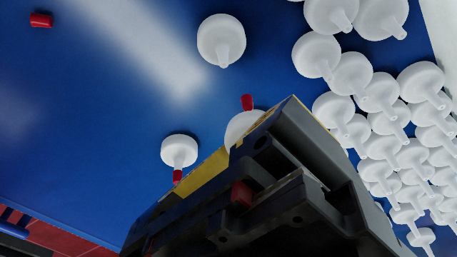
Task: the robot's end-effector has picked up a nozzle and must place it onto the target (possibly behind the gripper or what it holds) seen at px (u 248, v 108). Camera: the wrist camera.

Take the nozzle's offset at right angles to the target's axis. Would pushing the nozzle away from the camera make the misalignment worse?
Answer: Yes

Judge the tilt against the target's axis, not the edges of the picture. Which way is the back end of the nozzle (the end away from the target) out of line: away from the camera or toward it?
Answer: Toward it

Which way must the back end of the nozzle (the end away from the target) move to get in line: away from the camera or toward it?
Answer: Away from the camera

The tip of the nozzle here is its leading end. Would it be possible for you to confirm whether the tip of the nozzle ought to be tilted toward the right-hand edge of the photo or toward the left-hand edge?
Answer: It ought to be tilted toward the left-hand edge.
